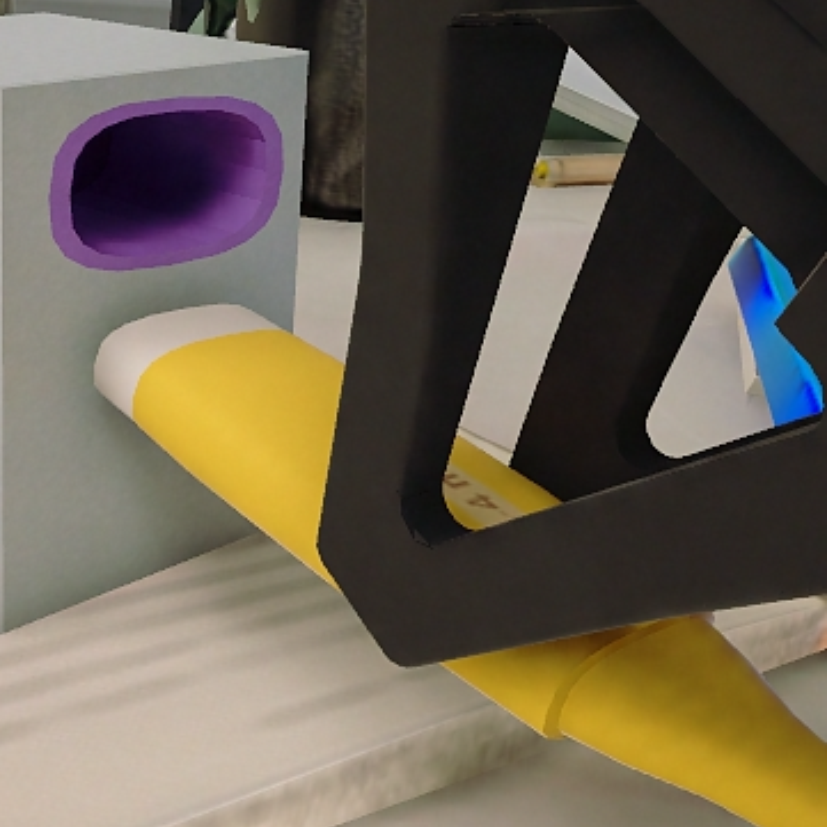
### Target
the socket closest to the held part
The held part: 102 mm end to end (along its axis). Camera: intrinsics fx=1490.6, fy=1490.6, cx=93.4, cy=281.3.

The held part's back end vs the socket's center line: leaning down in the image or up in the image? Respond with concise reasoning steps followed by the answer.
Leading end at [170, 345]
50 mm back along its center line: [476, 561]
If it were straight, that would be at [514, 472]
The difference has a component of 97.0 px down in the image
At about 9.98 px/mm, that's 97.0 / 9.98 = 9.7 mm
Its back end leans asin(9.7 / 50) = 11° that way, so its leading end points up in the image
Answer: down

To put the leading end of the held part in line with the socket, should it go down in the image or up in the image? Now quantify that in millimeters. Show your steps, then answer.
Leading end at [170, 345], socket at [174, 182]
Gap along the axis ≈ 1.4 mm
Pushed straight in, it lands at [162, 342]
Its miss has a component of 156.0 px down in the image
Scale that way ≈ 8.13 px/mm
Offset = 156.0 / 8.13 = 19.2 mm
Answer: 19.2 mm up

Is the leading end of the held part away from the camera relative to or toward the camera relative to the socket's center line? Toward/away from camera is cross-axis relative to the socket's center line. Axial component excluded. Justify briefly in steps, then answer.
Leading end at [170, 345], socket at [174, 182]
Gap along the axis ≈ 1.4 mm
Pushed straight in, it lands at [162, 342]
Its miss has a component of 36.9 px away from the camera
Scale that way ≈ 5.68 px/mm
Offset = 36.9 / 5.68 = 6.5 mm
Answer: away
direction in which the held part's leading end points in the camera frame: [-0.58, -0.40, 0.71]
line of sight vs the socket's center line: 45°
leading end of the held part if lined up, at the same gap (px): [182, 184]
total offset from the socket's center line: 20.3 mm
